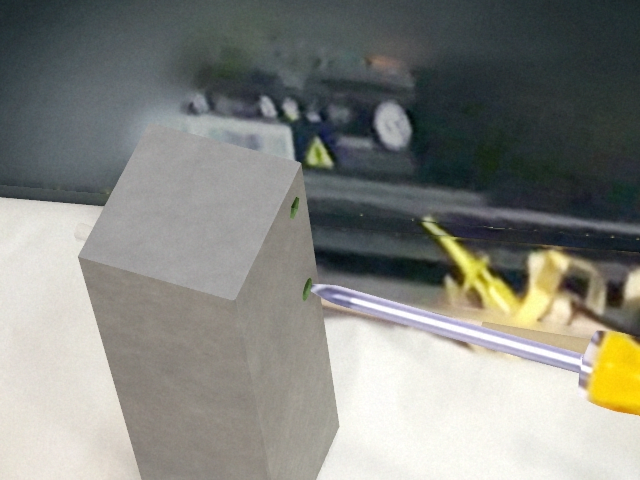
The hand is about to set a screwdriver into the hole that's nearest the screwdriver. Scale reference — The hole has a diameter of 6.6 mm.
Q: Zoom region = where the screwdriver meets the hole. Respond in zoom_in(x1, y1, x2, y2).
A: zoom_in(250, 210, 390, 350)
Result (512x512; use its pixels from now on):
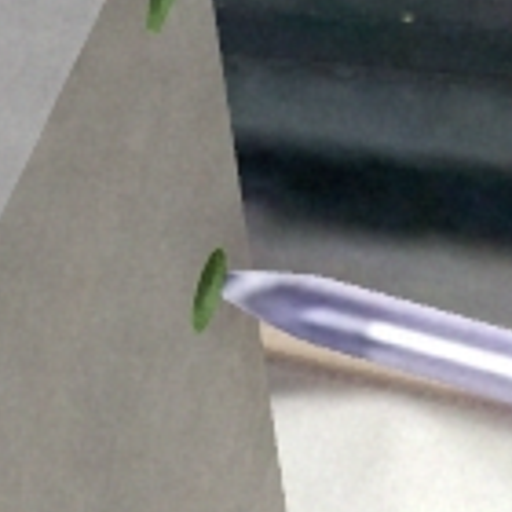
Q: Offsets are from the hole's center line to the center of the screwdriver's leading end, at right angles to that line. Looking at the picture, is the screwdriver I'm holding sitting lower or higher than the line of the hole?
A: higher
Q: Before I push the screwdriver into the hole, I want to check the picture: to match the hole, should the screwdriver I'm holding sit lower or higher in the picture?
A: lower
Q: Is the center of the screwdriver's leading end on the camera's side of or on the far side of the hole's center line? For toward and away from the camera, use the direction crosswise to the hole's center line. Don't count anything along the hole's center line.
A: Far side
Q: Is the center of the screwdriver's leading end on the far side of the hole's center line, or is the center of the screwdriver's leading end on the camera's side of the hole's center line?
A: Far side
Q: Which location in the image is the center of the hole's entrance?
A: [209, 289]
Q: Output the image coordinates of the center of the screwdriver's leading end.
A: [227, 284]
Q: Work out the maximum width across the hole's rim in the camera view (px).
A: 86
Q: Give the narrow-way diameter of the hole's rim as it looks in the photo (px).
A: 24
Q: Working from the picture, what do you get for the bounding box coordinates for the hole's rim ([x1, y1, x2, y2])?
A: [192, 248, 225, 331]
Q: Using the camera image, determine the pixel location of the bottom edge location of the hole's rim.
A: [197, 331]
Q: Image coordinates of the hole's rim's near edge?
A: [197, 286]
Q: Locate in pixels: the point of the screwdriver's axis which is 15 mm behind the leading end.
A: [407, 336]
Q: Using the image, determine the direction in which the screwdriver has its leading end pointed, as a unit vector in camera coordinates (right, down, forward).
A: [-0.92, -0.26, 0.28]
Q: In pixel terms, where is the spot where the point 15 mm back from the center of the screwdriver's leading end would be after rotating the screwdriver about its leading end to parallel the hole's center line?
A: [408, 334]
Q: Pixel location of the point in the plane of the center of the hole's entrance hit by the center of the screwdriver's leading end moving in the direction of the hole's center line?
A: [226, 284]
